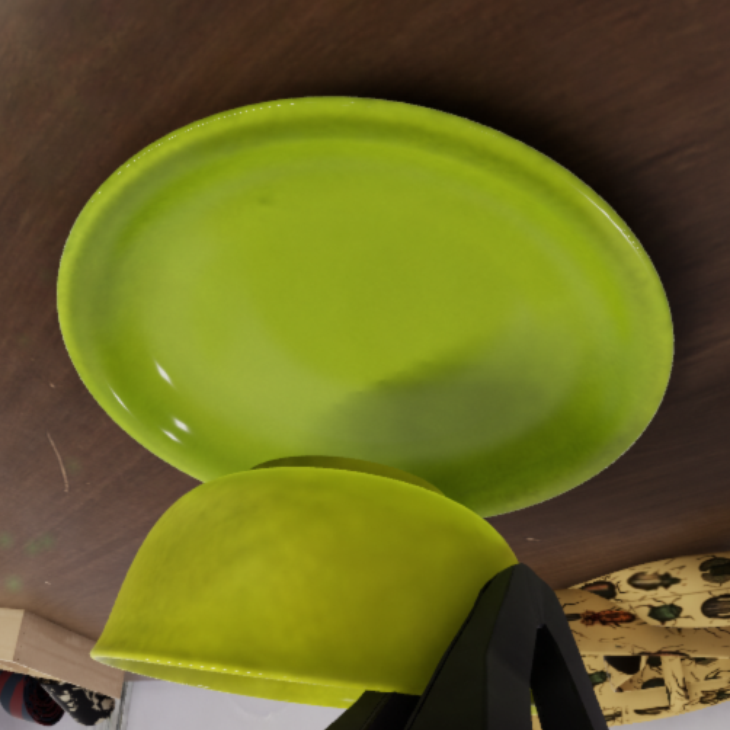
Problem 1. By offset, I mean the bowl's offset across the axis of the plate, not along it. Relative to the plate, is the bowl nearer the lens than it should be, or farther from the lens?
Farther

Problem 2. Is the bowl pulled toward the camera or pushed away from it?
pushed

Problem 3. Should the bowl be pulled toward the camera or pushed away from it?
pulled

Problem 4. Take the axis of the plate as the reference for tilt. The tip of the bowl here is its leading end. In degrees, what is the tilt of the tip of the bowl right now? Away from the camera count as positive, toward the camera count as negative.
-5°

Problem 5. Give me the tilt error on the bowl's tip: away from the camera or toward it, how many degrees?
Toward the camera, 5°
